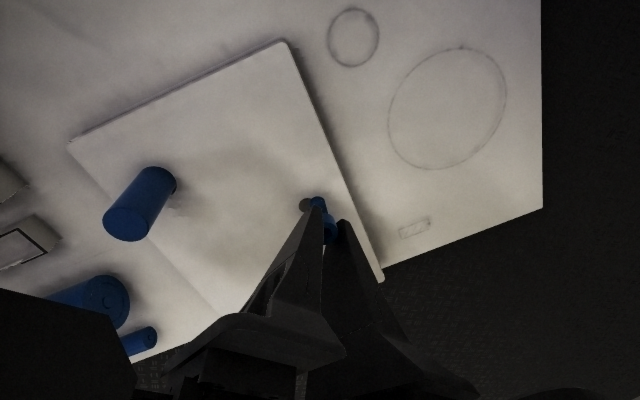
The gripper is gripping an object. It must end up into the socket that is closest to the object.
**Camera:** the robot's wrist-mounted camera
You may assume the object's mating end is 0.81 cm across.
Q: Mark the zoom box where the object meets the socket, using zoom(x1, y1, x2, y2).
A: zoom(260, 150, 360, 250)
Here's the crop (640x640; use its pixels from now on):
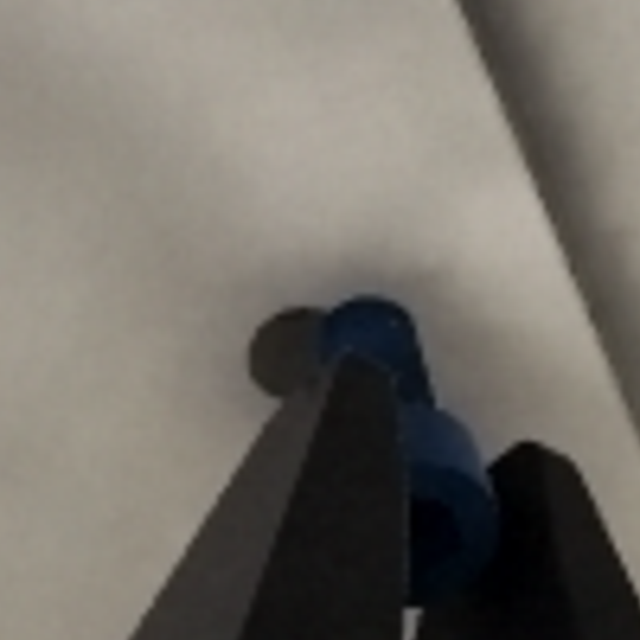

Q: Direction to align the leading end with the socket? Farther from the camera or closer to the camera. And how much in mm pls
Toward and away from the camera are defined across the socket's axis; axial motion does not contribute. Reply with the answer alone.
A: 1.7 mm farther

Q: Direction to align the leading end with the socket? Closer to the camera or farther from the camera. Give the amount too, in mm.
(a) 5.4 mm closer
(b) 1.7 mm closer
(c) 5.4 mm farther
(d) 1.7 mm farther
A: d

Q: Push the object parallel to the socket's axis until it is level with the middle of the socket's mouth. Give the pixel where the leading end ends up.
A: (364, 327)

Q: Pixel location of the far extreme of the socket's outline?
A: (312, 402)

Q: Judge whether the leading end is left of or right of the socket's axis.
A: right

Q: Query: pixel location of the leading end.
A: (365, 336)

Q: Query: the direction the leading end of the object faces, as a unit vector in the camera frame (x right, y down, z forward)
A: [-0.12, -0.49, 0.86]

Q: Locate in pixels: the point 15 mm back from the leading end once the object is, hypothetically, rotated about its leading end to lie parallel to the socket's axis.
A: (387, 440)

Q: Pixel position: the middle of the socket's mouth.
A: (303, 356)

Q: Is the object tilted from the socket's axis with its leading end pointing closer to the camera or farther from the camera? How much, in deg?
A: 1 deg farther

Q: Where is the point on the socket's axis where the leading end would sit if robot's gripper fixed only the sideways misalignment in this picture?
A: (304, 365)

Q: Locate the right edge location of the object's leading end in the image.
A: (415, 327)

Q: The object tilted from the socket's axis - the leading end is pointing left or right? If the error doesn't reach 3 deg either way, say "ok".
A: ok

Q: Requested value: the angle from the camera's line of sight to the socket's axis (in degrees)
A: 32
